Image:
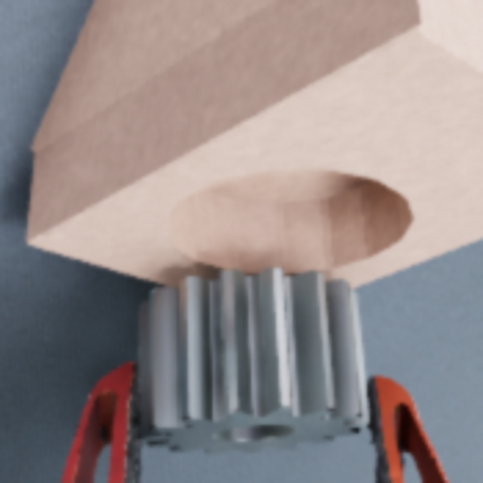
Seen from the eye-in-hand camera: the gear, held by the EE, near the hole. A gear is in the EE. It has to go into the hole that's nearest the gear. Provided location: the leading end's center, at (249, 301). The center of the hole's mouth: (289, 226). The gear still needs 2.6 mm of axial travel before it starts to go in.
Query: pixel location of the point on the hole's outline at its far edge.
(289, 273)
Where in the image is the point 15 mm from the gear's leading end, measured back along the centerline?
(252, 378)
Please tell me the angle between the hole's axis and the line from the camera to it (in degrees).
66
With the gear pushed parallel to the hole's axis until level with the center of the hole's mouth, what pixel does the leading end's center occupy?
(248, 289)
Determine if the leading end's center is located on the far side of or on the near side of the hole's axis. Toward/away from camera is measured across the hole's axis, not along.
far side
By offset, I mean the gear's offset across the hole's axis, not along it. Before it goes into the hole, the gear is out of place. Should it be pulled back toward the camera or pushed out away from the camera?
Pulled back
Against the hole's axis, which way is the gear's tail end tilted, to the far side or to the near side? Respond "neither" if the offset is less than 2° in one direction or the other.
far side
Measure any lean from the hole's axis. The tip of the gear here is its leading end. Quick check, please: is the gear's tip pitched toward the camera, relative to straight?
Yes
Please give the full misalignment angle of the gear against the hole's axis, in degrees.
4
